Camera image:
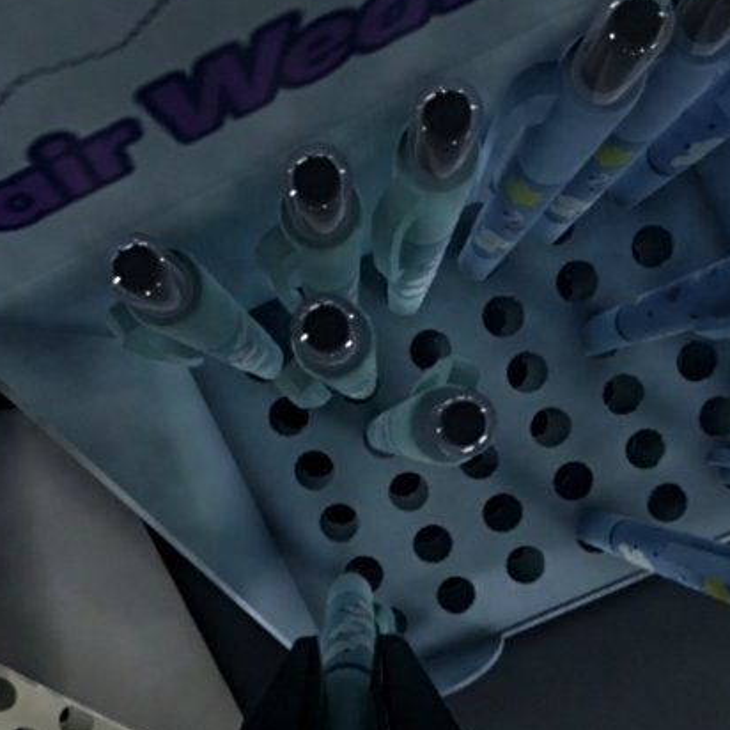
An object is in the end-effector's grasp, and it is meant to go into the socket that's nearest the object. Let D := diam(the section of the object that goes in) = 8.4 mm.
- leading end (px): [350, 584]
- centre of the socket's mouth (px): [363, 574]
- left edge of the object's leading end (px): [336, 584]
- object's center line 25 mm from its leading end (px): [350, 604]
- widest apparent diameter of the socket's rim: 40 px
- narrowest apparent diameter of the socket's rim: 38 px
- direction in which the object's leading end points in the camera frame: [0.01, 0.00, 1.00]
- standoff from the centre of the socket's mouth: 2.2 mm
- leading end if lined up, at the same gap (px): [363, 577]
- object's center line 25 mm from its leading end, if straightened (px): [348, 618]
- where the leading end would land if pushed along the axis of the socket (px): [351, 582]

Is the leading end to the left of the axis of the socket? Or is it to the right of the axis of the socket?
left

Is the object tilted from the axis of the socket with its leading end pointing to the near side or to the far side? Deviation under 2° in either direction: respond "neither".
far side

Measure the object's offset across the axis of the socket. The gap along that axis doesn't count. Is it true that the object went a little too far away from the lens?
Yes

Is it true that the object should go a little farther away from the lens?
No

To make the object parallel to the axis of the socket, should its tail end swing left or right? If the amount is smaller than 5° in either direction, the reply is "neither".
neither
